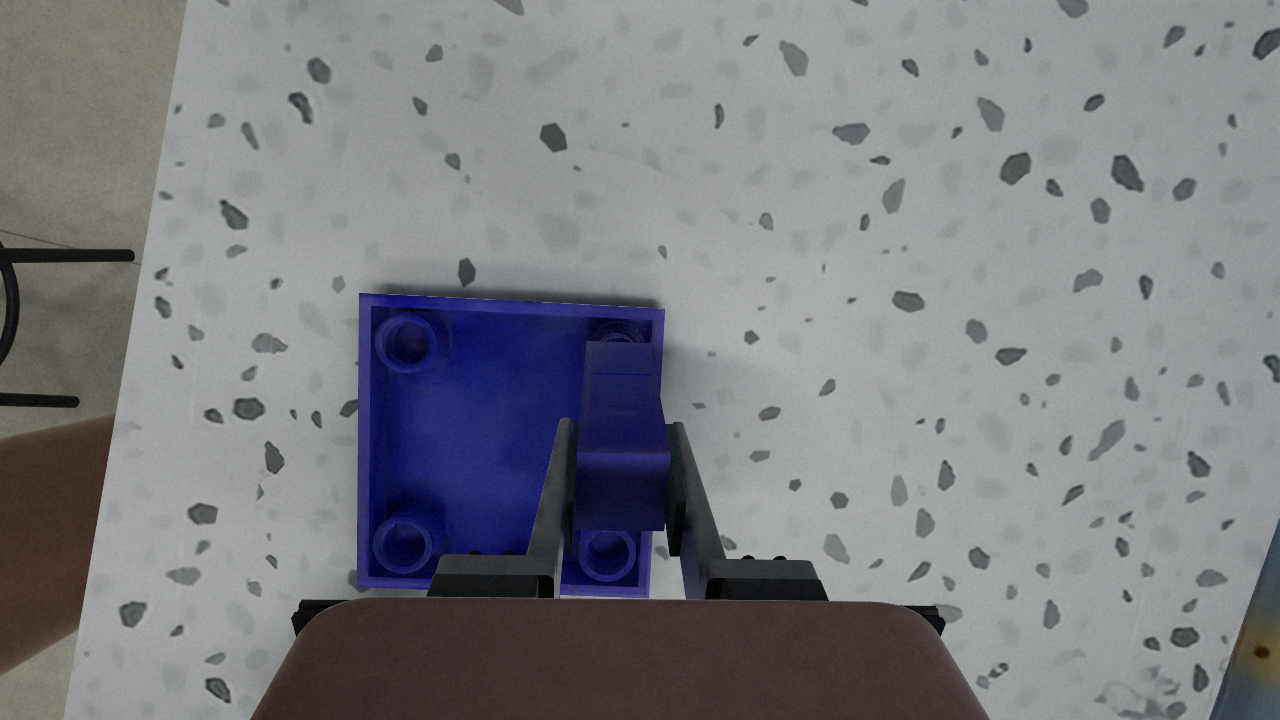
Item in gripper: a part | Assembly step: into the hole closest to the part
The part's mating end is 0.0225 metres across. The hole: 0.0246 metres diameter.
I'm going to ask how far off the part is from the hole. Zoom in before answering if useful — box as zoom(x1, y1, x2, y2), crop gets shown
zoom(530, 290, 670, 430)
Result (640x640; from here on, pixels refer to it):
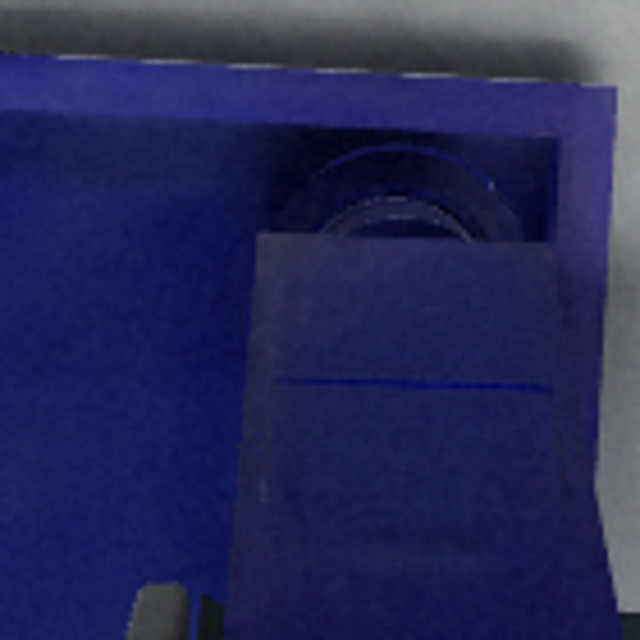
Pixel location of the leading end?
(393, 280)
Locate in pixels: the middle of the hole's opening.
(396, 288)
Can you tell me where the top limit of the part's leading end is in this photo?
(393, 194)
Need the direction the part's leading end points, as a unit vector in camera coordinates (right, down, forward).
[-0.05, -0.38, 0.92]
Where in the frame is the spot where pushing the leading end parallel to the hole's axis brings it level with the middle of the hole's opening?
(395, 270)
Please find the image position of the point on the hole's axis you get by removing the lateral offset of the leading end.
(394, 299)
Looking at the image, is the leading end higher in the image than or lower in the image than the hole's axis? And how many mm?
2.2 mm higher
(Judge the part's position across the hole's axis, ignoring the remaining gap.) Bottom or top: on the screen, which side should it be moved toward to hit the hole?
bottom
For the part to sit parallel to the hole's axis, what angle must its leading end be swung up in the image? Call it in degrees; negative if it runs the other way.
-17
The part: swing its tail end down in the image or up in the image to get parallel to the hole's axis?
Up
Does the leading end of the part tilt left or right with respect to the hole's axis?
Left
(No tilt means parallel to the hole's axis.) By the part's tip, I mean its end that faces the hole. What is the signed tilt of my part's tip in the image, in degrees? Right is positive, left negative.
-2°
